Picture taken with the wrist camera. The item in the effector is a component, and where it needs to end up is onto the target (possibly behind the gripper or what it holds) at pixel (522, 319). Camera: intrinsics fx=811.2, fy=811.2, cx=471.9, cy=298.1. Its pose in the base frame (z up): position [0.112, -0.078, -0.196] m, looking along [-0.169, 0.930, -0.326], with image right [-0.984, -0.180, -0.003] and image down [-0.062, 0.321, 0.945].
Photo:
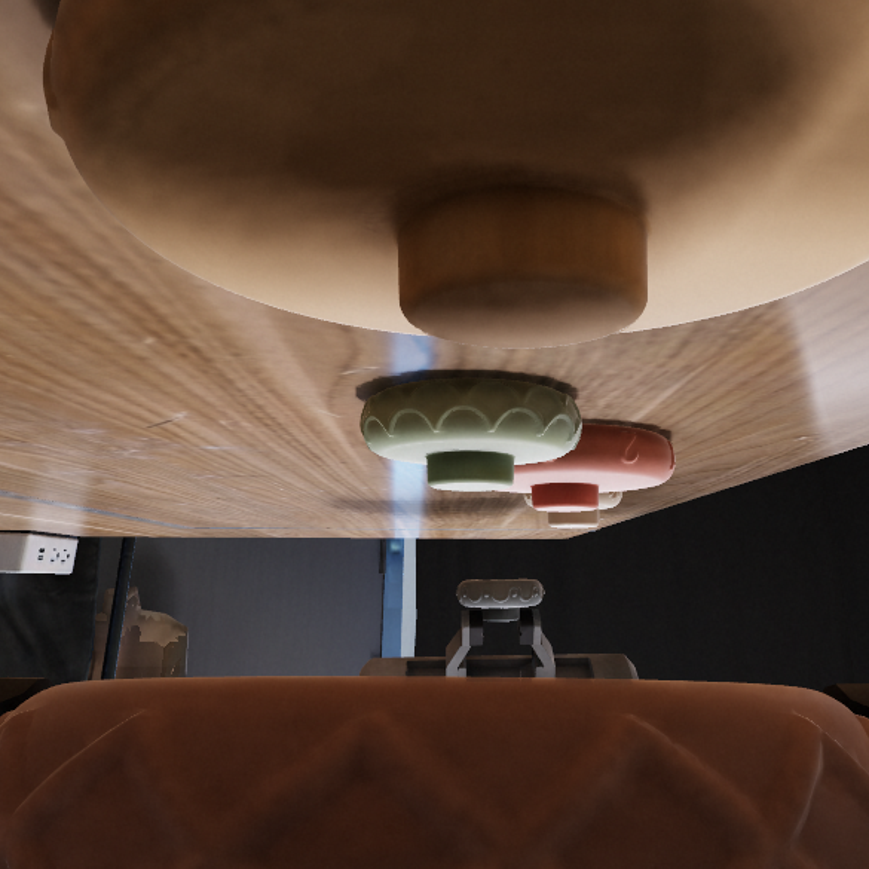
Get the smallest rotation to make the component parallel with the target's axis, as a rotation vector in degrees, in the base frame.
[-8, -2, 0]
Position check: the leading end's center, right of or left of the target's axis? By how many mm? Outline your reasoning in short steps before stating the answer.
Leading end at (441, 688), target at (522, 319)
Gap along the axis ≈ 35.4 mm
Pushed straight on, it lands at (446, 329)
Its miss has a component of 75.7 px left
Scale that way ≈ 9.39 px/mm
Offset = 75.7 / 9.39 = 8.1 mm
Final answer: 8.1 mm left
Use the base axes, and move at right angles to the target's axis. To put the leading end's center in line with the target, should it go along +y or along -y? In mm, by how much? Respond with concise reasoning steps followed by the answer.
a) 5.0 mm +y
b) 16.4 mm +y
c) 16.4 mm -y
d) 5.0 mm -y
Move right ≈ 8.1 mm, along [-0.98, -0.19, 0.00]
Move farther from the camera ≈ -3.5 mm, along [-0.19, 0.98, 0.00]
y: 8.1 × -0.19 + -3.5 × 0.98 = -5.0 mm
Final answer: d
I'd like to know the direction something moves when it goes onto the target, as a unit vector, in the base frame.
[0.00, 0.00, -1.00]
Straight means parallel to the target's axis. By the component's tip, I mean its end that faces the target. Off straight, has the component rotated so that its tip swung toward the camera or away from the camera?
Away from the camera
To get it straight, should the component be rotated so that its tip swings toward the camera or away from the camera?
Toward the camera
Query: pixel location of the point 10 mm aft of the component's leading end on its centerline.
(438, 813)
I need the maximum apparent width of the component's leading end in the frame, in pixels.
812
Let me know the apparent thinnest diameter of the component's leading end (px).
23
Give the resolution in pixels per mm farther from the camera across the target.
2.9
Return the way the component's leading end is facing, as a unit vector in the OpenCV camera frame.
[0.01, -0.89, 0.45]
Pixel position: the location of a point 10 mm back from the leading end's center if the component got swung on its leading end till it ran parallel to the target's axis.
(439, 810)
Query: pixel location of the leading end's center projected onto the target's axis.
(529, 694)
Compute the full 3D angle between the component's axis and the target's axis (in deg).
8
